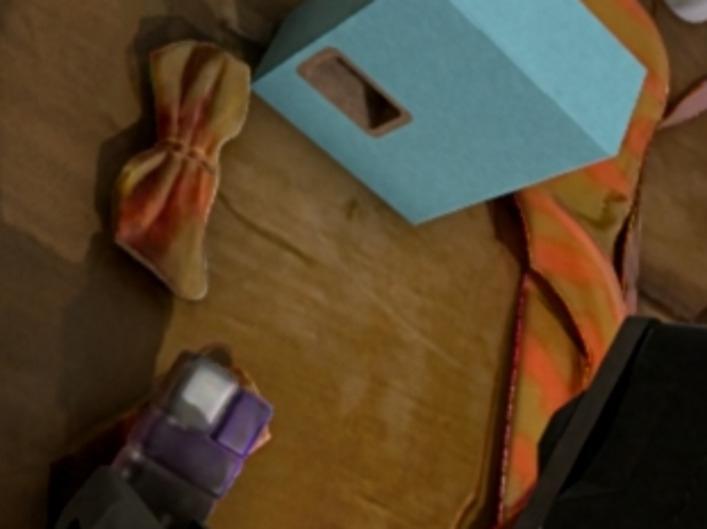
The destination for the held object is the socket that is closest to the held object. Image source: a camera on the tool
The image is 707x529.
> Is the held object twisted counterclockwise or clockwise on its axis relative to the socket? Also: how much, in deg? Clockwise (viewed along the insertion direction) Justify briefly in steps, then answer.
Across its leading end, its midline runs from [190, 348] to [269, 399]
Matched to the socket, that would run from [190, 348] to [268, 398]
So it's rolled about 2° counterclockwise
Final answer: 2 degrees counterclockwise

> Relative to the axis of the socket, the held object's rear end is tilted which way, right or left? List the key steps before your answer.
Leading end at [230, 374]
30 mm back along its center line: [154, 497]
If it were straight, that would be at [165, 502]
The difference has a component of 12.2 px left
At about 4.95 px/mm, that's 12.2 / 4.95 = 2.5 mm
Its rear end leans asin(2.5 / 30) = 5° that way, so its leading end points right
Final answer: Left

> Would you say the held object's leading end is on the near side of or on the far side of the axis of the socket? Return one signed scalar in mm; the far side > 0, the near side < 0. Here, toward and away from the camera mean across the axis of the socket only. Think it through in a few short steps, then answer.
Leading end at [230, 374], socket at [353, 94]
Gap along the axis ≈ 82.8 mm
Pushed straight in, it lands at [375, 86]
Its miss has a component of 16.4 px to the near side
Scale that way ≈ 2.54 px/mm
Offset = 16.4 / 2.54 = 6.5 mm
Final answer: -6.5

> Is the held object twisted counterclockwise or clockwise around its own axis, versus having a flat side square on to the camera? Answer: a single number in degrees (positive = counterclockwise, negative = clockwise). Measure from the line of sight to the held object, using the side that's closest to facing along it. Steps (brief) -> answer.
Across its leading end, its midline runs from [190, 348] to [269, 399]
Square to the camera, that would run from [187, 347] to [272, 400]
So it's rolled about 20° clockwise
Final answer: -20

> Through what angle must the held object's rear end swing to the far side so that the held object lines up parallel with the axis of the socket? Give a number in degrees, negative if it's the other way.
-16

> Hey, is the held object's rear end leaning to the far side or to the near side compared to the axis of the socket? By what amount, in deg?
16 degrees to the far side
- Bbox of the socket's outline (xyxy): [303, 53, 405, 131]
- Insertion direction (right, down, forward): [0.42, -0.82, 0.39]
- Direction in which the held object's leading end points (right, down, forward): [0.52, -0.84, 0.12]
